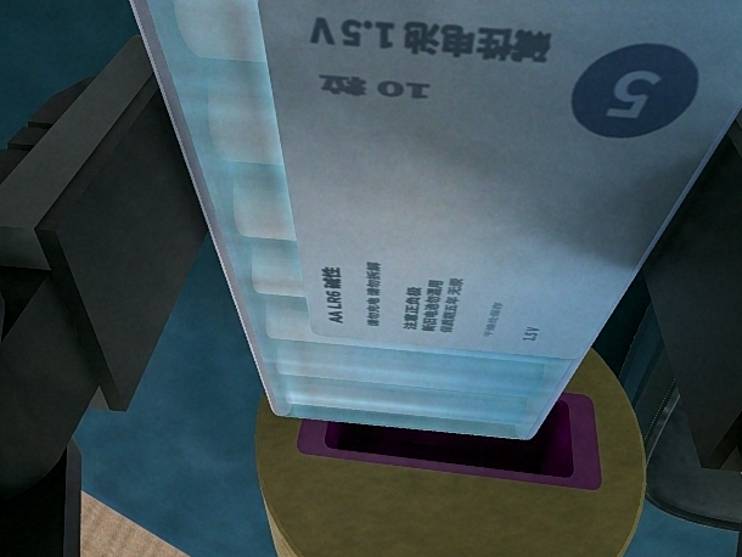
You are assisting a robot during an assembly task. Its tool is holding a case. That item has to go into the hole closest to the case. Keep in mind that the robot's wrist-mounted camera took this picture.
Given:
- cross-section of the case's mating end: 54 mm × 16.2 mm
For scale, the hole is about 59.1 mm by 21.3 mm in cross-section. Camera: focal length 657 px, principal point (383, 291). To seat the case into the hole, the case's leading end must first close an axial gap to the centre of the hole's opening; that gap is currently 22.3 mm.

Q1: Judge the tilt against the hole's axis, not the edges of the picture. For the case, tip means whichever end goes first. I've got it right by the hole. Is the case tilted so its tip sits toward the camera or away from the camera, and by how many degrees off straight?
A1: Tip away from the camera, 10°

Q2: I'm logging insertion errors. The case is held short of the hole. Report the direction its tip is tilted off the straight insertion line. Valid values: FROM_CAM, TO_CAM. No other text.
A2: FROM_CAM

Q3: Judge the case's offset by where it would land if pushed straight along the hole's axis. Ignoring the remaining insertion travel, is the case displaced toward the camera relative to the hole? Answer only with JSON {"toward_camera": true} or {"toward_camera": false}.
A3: {"toward_camera": true}

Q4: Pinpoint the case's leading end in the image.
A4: (404, 395)

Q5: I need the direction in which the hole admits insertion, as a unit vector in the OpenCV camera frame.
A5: [-0.04, 0.66, 0.75]

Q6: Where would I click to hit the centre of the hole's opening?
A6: (449, 423)

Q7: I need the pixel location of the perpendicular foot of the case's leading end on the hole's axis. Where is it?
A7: (461, 371)

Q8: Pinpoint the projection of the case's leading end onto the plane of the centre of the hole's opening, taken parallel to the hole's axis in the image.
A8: (398, 445)

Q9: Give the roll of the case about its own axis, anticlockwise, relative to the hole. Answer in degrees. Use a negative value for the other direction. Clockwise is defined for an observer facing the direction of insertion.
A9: +1

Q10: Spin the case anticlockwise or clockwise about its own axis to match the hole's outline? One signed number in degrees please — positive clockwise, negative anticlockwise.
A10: +1

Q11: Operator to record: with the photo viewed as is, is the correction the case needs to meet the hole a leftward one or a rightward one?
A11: Rightward

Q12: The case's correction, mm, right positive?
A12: 11 mm

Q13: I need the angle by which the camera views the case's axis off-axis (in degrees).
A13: 22°

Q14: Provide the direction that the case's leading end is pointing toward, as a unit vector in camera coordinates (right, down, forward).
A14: [-0.01, 0.51, 0.86]

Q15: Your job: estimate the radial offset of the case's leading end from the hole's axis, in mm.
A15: 14 mm
